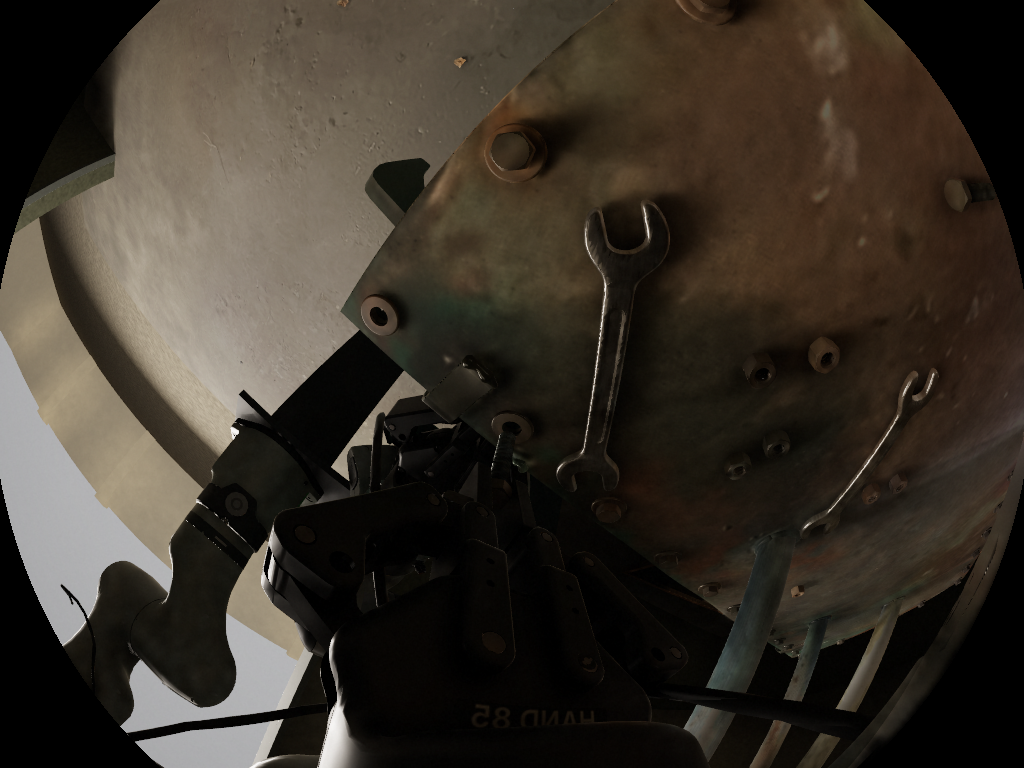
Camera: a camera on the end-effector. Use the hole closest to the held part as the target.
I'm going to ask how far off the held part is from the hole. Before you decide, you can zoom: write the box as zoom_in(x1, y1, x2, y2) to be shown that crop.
zoom_in(460, 400, 560, 500)
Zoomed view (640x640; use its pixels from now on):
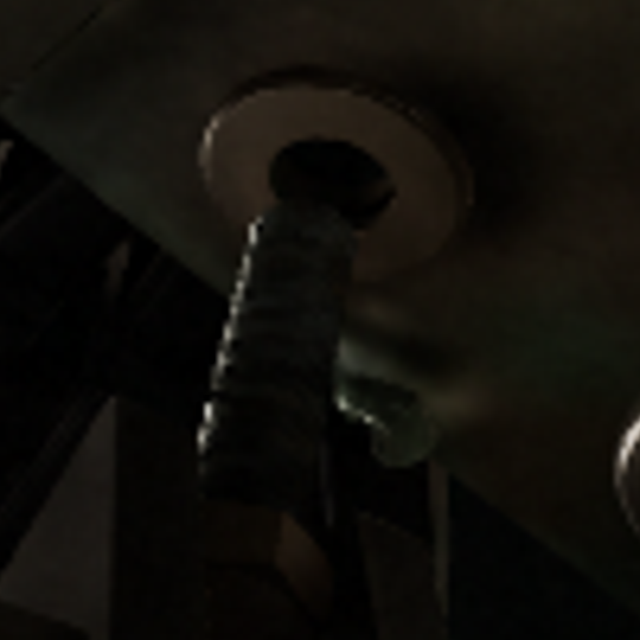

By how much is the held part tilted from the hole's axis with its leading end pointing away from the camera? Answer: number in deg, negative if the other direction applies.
9

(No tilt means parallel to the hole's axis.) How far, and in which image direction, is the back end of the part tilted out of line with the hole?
4° to the right

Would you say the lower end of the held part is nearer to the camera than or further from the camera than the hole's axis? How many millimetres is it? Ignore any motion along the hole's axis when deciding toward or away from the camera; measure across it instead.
Further, 2.1 mm
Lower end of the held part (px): (305, 236)
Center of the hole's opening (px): (331, 185)
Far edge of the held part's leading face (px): (292, 276)
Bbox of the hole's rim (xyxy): [268, 137, 395, 231]
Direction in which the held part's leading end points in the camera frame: [0.12, -0.48, 0.87]
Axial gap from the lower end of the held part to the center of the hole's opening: 4.7 mm
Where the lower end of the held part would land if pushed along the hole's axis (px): (318, 199)
